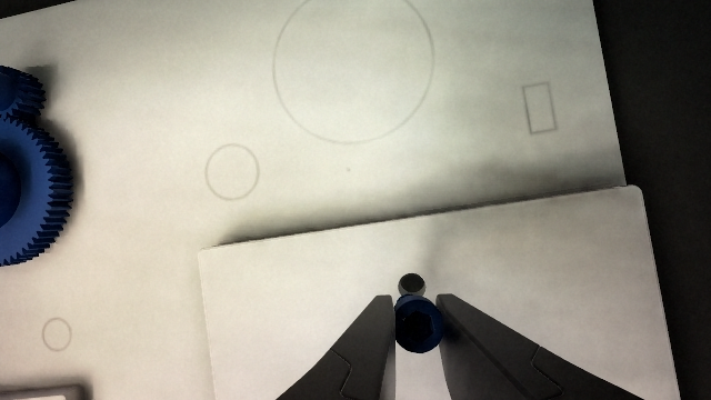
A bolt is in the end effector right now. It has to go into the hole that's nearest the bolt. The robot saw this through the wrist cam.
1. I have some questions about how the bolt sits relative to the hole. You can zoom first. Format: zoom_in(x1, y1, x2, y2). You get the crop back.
zoom_in(360, 240, 480, 360)
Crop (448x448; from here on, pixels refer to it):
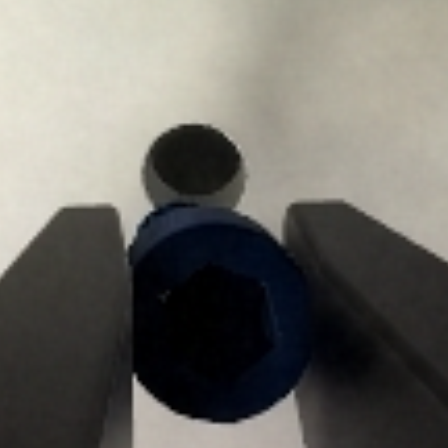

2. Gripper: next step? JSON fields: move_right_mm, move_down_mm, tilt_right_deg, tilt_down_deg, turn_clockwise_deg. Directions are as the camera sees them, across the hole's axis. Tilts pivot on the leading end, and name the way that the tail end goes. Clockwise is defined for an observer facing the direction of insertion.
{"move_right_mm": 1.0, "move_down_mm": -4.2, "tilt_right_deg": -6, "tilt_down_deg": 4, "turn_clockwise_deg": 0}
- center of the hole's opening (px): (194, 174)
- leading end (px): (181, 250)
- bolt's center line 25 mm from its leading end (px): (212, 311)
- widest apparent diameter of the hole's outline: 103 px
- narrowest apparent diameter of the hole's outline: 99 px
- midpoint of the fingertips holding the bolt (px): (184, 276)
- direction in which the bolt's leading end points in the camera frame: [0.05, 0.10, 0.99]

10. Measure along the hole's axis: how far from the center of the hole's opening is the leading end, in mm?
Unclear when looking along the axis: about 7 to 23 mm. A side view would settle it.
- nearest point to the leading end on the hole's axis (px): (193, 198)
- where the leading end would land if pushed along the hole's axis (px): (183, 222)
